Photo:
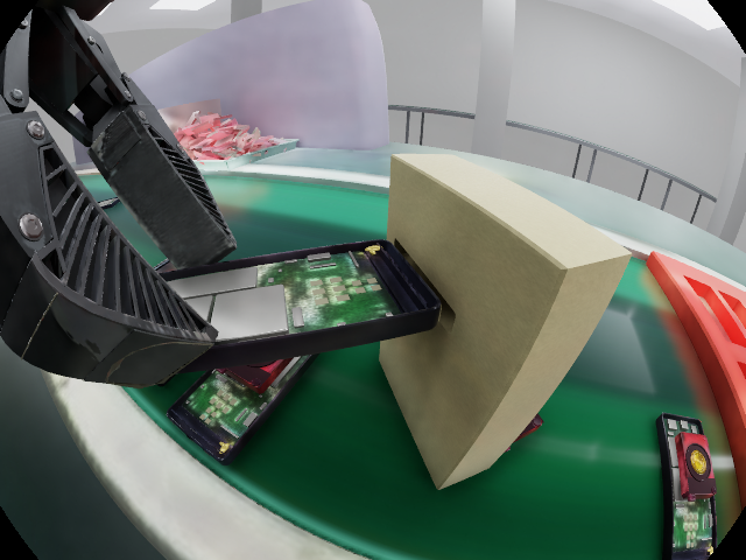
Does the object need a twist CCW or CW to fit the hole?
It needs a 3° twist CW.

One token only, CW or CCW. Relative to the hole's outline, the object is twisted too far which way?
CCW

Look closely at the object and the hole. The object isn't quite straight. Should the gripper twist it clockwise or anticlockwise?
clockwise

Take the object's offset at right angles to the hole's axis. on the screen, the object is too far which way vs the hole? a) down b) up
b

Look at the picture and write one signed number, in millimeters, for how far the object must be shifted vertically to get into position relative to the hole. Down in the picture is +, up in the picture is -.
+1.7 mm

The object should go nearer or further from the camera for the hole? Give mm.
Further, 1.6 mm.

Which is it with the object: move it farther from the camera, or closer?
Move it farther from the camera, 1.6 mm.
